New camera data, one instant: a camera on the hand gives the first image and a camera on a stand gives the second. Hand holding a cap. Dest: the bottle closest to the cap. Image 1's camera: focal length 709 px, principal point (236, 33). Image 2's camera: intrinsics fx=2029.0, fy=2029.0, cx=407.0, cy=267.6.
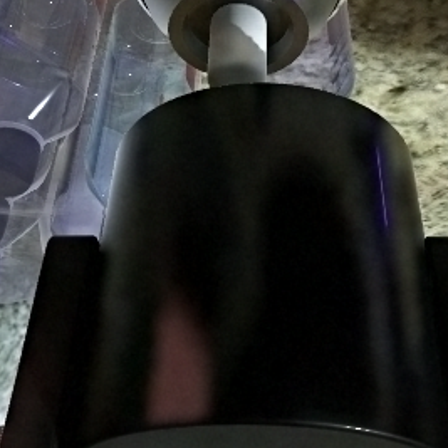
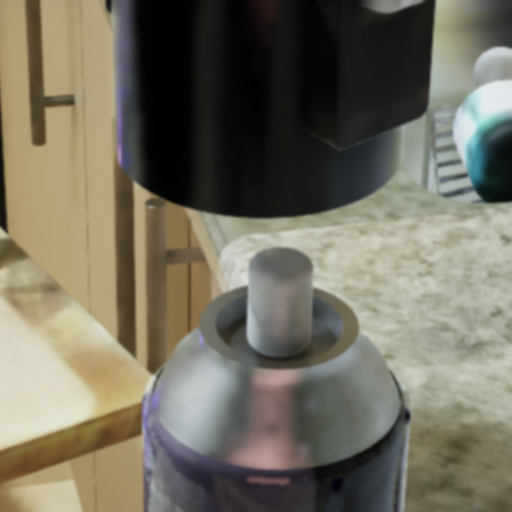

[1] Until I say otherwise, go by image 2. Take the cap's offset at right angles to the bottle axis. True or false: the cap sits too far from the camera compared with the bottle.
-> True

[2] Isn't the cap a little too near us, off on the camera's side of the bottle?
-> No

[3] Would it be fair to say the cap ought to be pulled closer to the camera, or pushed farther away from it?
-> pulled

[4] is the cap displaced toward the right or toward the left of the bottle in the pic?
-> toward the left

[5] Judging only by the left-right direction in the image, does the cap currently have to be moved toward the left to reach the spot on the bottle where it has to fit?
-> No

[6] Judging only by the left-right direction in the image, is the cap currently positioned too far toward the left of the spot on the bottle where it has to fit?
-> Yes
